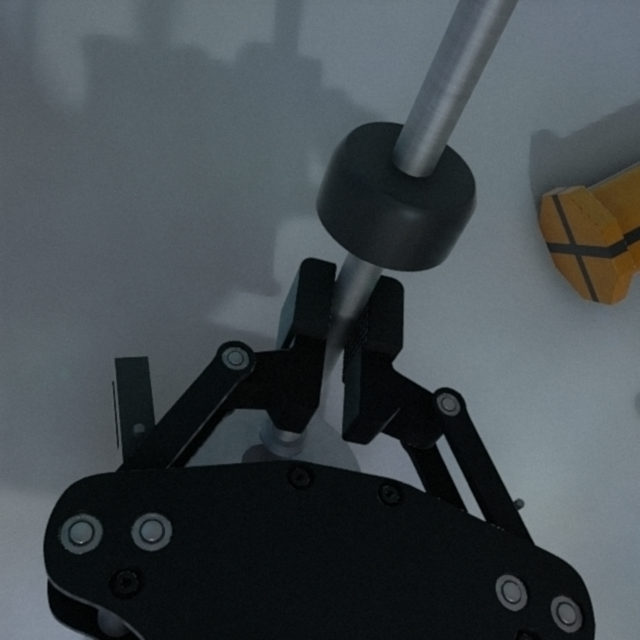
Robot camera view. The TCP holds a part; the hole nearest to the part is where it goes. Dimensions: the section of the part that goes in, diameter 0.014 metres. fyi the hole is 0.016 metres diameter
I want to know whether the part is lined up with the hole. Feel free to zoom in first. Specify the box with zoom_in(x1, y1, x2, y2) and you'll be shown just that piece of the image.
zoom_in(220, 410, 340, 530)
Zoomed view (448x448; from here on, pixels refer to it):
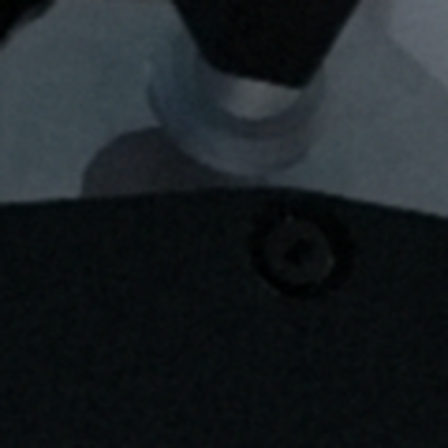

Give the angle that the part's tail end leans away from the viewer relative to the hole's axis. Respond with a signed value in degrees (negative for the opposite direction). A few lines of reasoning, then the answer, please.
If it were straight, the part would be seen about 44° from end-on
It's seen about 35° from end-on
Its tail end leans 44 - 35 = 9° toward the viewer, so its leading end points away from the viewer
=> -9

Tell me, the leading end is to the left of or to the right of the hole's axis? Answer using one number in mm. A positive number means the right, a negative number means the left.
0.3

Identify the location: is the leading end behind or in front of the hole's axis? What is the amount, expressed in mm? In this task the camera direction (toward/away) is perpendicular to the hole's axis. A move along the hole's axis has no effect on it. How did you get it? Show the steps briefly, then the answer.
Leading end at (235, 99), hole at (183, 209)
Gap along the axis ≈ 12.2 mm
Pushed straight in, it lands at (190, 203)
Its miss has a component of 8.0 px away from the viewer
Scale that way ≈ 10.1 px/mm
Offset = 8.0 / 10.1 = 0.8 mm
=> 0.8 mm behind

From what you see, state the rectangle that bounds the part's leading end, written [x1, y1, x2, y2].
[141, 17, 327, 184]

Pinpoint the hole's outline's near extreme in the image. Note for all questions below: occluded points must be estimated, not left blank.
(150, 286)

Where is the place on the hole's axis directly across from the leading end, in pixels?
(228, 104)

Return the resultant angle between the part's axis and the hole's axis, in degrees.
10
